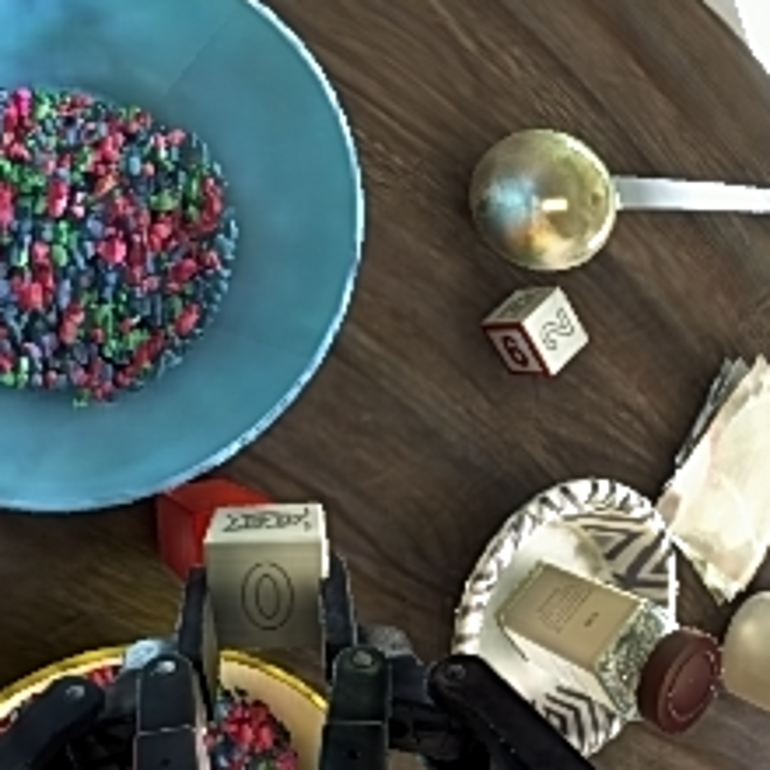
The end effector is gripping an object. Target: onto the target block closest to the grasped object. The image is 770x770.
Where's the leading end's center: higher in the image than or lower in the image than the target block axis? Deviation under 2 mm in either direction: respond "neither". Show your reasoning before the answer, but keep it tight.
Leading end at (270, 554), target block at (239, 553)
Gap along the axis ≈ 25.1 mm
Pushed straight on, it lands at (243, 536)
Its miss has a component of 16.7 px toward the top of the picture
Scale that way ≈ 3.07 px/mm
Offset = 16.7 / 3.07 = 5.4 mm
Final answer: Higher
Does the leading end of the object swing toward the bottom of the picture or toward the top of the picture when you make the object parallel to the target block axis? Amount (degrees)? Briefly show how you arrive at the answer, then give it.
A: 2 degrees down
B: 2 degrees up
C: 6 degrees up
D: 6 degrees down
Leading end at (270, 554)
20 mm back along its center line: (268, 581)
If it were straight, that would be at (297, 572)
The difference has a component of 7.4 px toward the bottom of the picture
At about 3.71 px/mm, that's 7.4 / 3.71 = 2.0 mm
Its back end leans asin(2.0 / 20) = 6° that way, so its leading end points toward the top of the picture
Final answer: D
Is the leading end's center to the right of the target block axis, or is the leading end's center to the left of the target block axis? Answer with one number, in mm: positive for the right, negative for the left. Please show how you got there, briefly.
Leading end at (270, 554), target block at (239, 553)
Gap along the axis ≈ 25.1 mm
Pushed straight on, it lands at (243, 536)
Its miss has a component of 4.1 px to the right
Scale that way ≈ 3.02 px/mm
Offset = 4.1 / 3.02 = 1.4 mm
Final answer: 1.4
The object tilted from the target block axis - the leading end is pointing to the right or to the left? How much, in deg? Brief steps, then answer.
Leading end at (270, 554)
20 mm back along its center line: (268, 581)
If it were straight, that would be at (297, 572)
The difference has a component of 27.0 px to the left
At about 3.63 px/mm, that's 27.0 / 3.63 = 7.4 mm
Its back end leans asin(7.4 / 20) = 22° that way, so its leading end points to the right
Final answer: 22 degrees right
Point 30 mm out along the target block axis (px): (272, 577)
